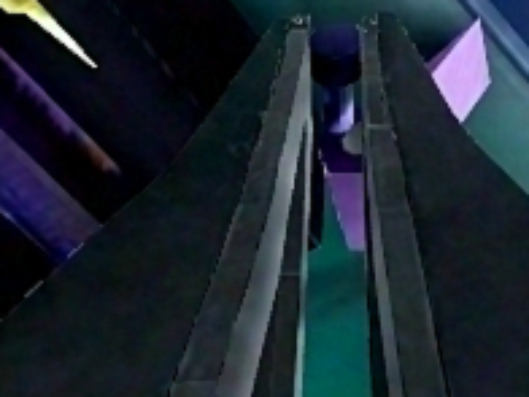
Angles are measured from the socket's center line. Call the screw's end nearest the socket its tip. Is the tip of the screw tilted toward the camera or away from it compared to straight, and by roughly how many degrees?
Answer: Away from the camera, 6.0°
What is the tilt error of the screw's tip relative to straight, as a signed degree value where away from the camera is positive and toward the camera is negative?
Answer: +6.0°
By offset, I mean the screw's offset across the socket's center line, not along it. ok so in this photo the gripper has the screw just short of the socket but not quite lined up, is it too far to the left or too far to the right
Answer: too far to the left
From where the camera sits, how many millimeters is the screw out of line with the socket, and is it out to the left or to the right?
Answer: 3.1 mm, to the left
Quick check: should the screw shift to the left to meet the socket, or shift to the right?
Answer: It should shift to the right.
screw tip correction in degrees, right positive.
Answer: 10.2
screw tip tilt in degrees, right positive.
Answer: -10.2
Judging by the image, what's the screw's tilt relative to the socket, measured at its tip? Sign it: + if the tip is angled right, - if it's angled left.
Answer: -10.2°
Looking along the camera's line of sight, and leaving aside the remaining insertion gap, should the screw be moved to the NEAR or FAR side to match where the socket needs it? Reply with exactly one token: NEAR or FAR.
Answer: NEAR
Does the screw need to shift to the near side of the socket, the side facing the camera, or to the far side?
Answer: near
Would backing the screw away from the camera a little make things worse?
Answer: Yes
